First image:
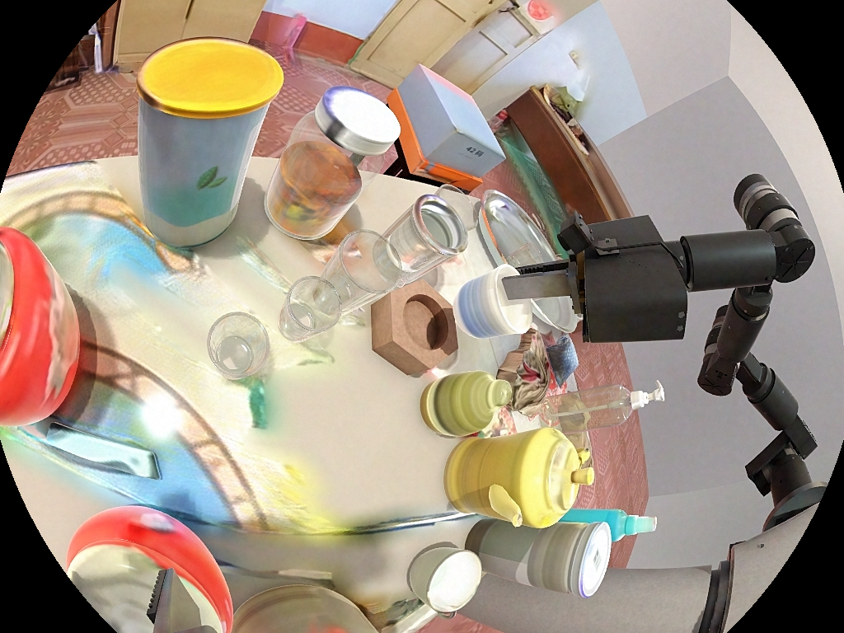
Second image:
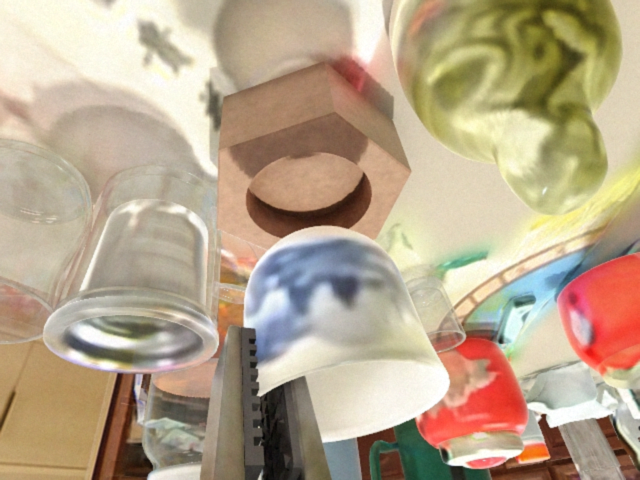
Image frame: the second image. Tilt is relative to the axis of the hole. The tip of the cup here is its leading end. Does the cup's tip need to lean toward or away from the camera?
It needs to lean toward the camera.

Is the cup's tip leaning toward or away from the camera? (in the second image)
It's leaning away from the camera.

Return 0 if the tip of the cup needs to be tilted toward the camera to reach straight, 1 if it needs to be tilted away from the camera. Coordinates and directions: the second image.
0

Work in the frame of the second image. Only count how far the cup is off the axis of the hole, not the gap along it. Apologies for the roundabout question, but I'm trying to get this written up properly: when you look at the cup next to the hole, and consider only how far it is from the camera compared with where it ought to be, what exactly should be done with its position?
Move it farther from the camera

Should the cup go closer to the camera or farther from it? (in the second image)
Farther

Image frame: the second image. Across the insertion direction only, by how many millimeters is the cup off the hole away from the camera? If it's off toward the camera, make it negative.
-13 mm

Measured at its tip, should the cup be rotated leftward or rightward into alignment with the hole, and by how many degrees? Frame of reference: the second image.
Rightward, 3°

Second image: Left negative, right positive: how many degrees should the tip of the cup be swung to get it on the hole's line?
3°

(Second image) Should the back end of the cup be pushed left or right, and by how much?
Left, 3°
